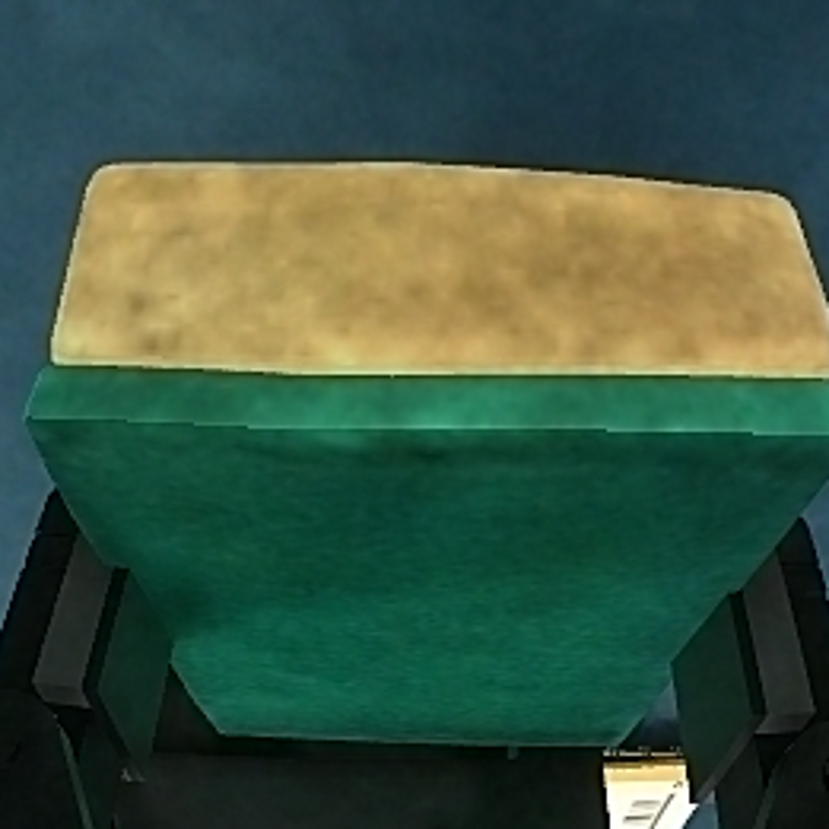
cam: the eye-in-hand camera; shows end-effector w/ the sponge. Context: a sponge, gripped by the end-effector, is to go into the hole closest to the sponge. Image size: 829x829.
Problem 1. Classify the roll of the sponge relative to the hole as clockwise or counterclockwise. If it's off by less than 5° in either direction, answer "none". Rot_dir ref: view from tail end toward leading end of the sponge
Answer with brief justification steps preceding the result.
Across its leading end, its midline runs from (223, 663) to (615, 674)
Matched to the hole, that would run from (223, 668) to (614, 670)
So it's rolled about 1° clockwise
Answer: none
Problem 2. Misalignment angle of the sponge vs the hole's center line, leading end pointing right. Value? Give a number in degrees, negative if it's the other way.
1
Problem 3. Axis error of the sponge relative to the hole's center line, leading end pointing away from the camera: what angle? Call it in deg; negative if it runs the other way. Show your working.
Leading end at (419, 673)
50 mm back along its center line: (425, 552)
If it were straight, that would be at (417, 463)
The difference has a component of 79.4 px toward the camera
At about 5.78 px/mm, that's 79.4 / 5.78 = 13.7 mm
Its tail end leans asin(13.7 / 50) = 16° that way, so its leading end points away from the camera
Answer: 16
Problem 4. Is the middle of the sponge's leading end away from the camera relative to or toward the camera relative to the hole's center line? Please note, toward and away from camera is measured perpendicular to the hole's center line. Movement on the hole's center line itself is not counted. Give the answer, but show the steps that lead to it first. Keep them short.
Leading end at (419, 673), hole at (308, 681)
Gap along the axis ≈ 4.9 mm
Pushed straight in, it lands at (419, 688)
Its miss has a component of 16.7 px toward the camera
Scale that way ≈ 4.76 px/mm
Offset = 16.7 / 4.76 = 3.5 mm
Answer: toward
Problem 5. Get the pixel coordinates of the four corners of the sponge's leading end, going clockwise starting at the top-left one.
(231, 594), (611, 604), (618, 748), (215, 736)
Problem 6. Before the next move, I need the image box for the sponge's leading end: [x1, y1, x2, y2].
[215, 594, 618, 748]
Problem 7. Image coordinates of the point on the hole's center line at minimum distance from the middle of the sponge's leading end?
(305, 666)
